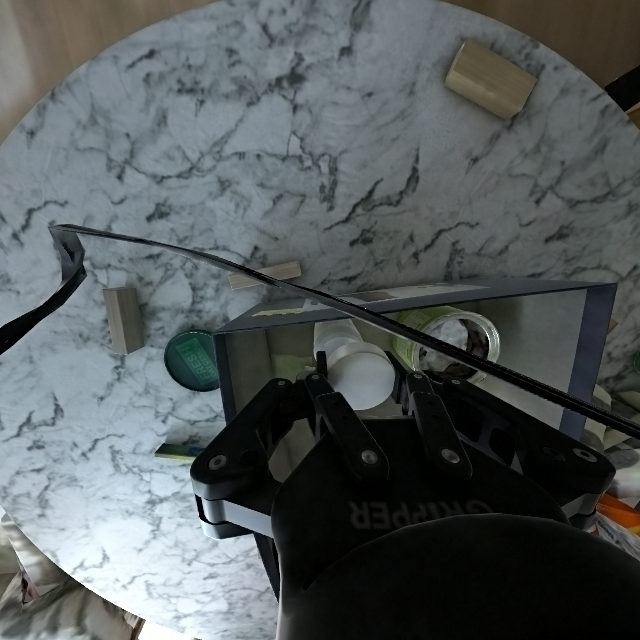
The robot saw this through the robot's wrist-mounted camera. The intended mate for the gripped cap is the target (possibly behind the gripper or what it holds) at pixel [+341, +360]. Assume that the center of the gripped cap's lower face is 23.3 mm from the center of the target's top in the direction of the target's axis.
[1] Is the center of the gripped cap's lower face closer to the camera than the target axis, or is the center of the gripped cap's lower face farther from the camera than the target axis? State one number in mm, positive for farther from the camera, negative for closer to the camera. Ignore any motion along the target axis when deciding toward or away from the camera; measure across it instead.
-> -0.2
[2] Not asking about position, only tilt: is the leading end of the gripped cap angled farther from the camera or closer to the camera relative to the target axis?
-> closer
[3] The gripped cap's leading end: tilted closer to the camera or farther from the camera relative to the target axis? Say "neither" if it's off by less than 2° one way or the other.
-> closer
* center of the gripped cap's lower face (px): (357, 371)
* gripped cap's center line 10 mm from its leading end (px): (359, 380)
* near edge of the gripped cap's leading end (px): (348, 343)
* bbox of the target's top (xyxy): [316, 336, 366, 382]
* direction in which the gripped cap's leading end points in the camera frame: [-0.02, -0.36, 0.93]
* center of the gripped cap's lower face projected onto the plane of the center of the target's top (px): (351, 357)
